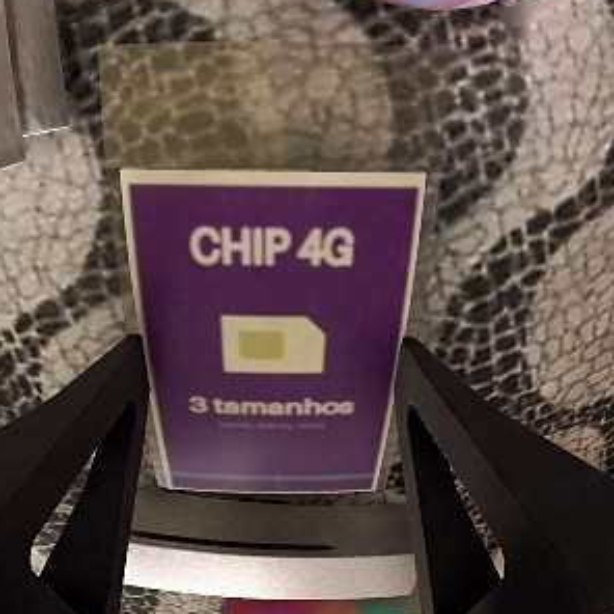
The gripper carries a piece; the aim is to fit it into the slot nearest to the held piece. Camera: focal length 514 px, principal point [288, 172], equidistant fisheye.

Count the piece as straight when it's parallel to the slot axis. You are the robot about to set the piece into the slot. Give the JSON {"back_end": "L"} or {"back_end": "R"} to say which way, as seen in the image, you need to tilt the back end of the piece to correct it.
{"back_end": "R"}
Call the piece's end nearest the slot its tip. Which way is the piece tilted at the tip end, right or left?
Right
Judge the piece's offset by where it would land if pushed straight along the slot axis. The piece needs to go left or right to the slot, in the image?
Left
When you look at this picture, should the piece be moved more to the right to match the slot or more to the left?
left
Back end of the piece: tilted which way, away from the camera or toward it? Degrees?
Toward the camera, 8°
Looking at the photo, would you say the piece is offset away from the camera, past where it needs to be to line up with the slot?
Yes
